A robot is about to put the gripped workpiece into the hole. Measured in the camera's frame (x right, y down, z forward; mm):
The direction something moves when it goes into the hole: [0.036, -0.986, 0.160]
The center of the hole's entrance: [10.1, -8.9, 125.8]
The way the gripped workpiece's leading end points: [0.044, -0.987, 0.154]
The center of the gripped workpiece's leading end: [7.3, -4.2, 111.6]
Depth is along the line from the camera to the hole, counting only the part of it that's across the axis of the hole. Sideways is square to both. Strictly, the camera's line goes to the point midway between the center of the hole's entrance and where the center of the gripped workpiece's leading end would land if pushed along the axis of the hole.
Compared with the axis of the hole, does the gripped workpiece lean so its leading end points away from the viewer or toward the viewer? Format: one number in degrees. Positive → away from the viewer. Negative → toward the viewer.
0

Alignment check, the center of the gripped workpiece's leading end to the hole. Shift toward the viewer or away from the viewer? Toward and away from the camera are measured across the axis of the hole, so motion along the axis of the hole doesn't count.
away

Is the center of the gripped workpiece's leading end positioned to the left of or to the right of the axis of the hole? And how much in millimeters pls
left, 1.7 mm
